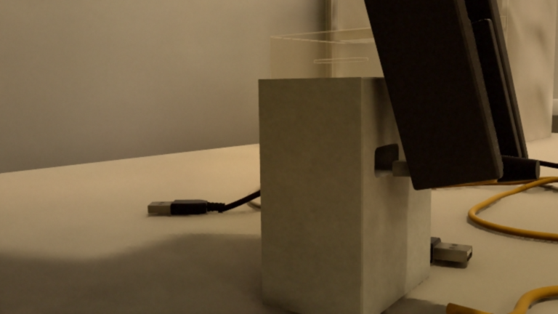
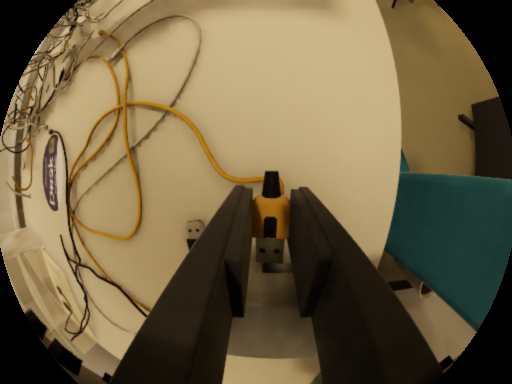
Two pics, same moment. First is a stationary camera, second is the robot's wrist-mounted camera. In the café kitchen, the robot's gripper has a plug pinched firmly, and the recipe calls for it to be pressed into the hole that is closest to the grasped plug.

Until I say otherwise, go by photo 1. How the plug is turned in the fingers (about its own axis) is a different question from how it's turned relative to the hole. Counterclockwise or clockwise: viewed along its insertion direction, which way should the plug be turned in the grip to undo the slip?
It should be turned counterclockwise in the grip.
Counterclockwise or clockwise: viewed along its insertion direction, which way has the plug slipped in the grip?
It has slipped clockwise in the grip.
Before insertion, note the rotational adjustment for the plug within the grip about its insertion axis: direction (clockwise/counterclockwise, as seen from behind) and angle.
Counterclockwise, 6°
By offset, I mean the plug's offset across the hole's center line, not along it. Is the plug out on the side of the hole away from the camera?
Yes
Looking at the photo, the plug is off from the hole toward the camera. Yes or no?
No
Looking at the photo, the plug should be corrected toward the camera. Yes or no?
Yes
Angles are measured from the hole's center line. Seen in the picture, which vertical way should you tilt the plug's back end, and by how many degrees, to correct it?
Down, 3°
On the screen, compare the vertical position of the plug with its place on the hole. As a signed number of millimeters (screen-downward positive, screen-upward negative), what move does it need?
-2 mm
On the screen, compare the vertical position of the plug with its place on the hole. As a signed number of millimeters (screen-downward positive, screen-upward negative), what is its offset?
+2 mm
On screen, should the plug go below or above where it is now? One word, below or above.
above
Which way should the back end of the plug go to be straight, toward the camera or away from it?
Away from the camera, by 2°.
